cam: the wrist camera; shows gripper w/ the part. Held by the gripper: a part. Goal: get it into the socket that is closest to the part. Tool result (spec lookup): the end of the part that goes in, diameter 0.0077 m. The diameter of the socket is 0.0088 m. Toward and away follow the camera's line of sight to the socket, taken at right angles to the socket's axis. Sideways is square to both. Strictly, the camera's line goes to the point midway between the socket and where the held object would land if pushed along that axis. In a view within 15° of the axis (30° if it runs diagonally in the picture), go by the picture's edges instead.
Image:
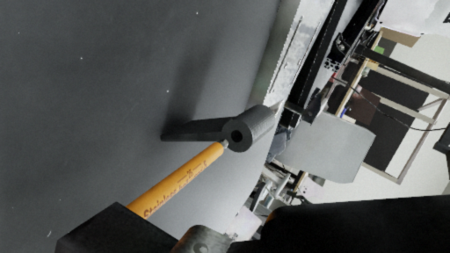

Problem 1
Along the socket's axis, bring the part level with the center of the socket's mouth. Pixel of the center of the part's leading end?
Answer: (244, 128)

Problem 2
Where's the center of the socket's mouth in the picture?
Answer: (236, 136)

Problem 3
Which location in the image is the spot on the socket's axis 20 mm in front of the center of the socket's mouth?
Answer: (222, 146)

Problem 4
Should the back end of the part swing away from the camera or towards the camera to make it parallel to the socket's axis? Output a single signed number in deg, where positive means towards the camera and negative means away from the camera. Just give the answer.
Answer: -7

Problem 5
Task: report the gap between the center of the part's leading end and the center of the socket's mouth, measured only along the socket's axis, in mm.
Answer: 28 mm

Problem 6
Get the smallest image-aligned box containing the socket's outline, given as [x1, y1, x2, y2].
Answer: [230, 130, 242, 142]

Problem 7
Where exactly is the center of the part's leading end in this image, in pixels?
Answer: (224, 142)

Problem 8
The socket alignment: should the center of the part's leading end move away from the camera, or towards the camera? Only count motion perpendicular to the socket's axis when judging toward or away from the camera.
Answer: away

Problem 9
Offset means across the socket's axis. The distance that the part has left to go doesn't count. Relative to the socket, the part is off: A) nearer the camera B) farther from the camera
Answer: A

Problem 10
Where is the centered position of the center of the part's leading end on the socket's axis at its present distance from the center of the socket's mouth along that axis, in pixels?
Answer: (216, 150)

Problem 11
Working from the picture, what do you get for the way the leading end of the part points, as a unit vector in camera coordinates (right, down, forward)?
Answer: [0.36, -0.24, 0.90]

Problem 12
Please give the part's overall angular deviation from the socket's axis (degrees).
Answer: 7°
